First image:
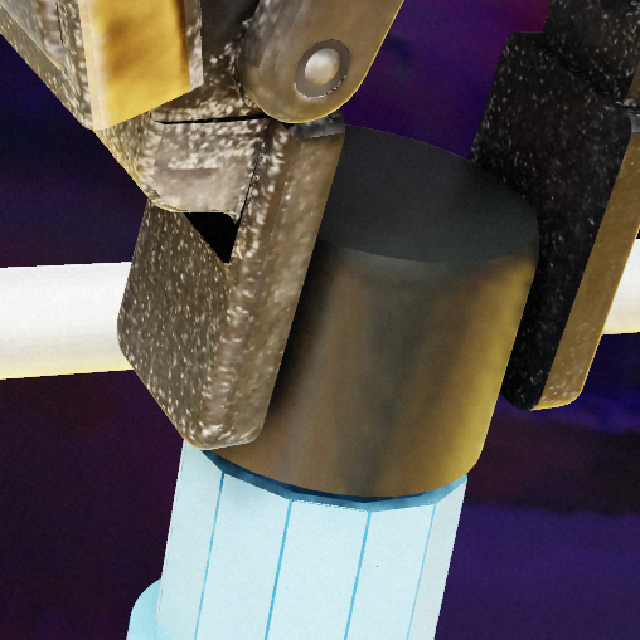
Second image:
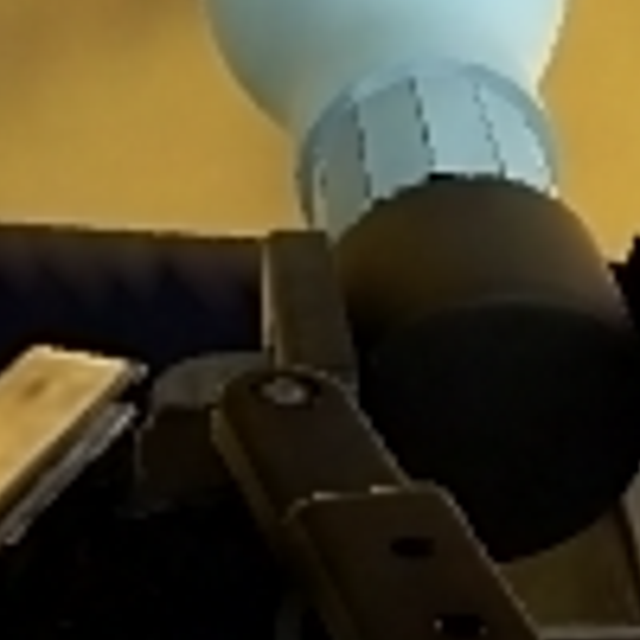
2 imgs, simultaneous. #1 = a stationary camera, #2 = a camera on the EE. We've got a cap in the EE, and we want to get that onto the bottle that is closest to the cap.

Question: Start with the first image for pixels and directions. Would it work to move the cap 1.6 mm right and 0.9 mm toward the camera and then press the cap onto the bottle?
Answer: Not yet. Swing the cap's tail end 2° left and 4° away from the camera, pivoting on its leading end. Then make that move, and guide it straight on.
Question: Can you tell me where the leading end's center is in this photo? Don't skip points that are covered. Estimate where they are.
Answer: (318, 404)
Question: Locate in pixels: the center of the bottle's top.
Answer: (325, 440)
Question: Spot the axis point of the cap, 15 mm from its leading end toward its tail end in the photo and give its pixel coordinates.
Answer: (346, 285)
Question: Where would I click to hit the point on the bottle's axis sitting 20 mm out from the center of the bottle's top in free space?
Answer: (356, 275)
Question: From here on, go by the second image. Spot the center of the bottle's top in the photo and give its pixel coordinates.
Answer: (451, 283)
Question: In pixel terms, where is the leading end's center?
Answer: (460, 312)
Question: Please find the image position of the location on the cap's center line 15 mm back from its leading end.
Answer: (479, 381)
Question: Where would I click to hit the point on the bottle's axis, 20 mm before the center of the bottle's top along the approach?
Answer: (474, 385)
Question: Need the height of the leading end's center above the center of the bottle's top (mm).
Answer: 3.7
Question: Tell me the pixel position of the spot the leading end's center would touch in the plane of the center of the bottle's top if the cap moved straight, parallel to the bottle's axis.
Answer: (456, 295)
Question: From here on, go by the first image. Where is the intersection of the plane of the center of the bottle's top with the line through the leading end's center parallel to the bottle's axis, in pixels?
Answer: (312, 434)
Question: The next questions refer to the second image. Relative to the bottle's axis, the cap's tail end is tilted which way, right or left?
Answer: Right
